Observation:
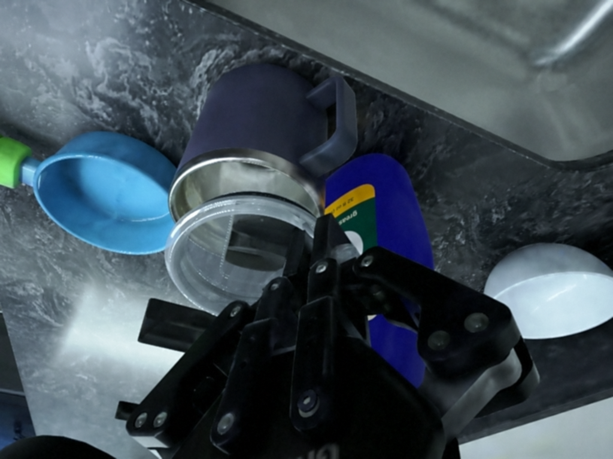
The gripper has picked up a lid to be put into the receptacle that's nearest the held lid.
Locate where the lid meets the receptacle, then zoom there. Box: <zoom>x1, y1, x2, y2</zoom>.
<zoom>130, 80, 410, 360</zoom>
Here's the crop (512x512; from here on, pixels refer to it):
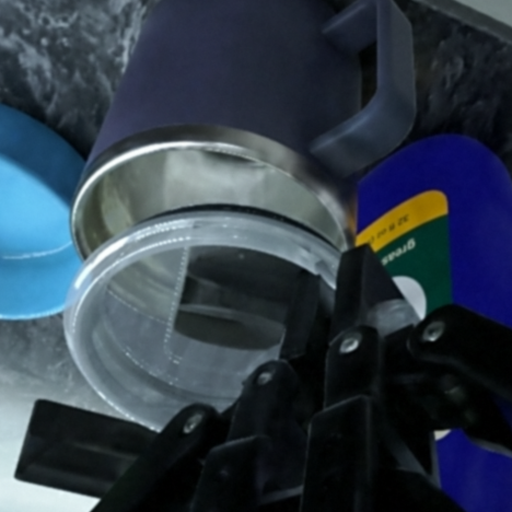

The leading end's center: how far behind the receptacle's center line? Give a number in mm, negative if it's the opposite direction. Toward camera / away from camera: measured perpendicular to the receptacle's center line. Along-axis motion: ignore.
-3.5

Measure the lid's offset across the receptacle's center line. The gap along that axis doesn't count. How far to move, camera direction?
3.5 mm away from the camera.

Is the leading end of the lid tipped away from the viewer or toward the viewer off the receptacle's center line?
Away

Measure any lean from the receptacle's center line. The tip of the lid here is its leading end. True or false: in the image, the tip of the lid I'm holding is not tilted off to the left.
False

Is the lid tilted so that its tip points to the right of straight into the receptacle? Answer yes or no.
no
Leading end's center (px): (230, 307)
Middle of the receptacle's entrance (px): (212, 253)
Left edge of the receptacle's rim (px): (77, 227)
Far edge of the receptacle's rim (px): (199, 329)
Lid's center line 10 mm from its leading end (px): (227, 331)
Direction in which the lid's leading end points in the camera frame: [0.00, -0.65, 0.76]
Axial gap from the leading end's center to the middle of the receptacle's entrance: 22.2 mm
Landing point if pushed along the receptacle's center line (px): (240, 251)
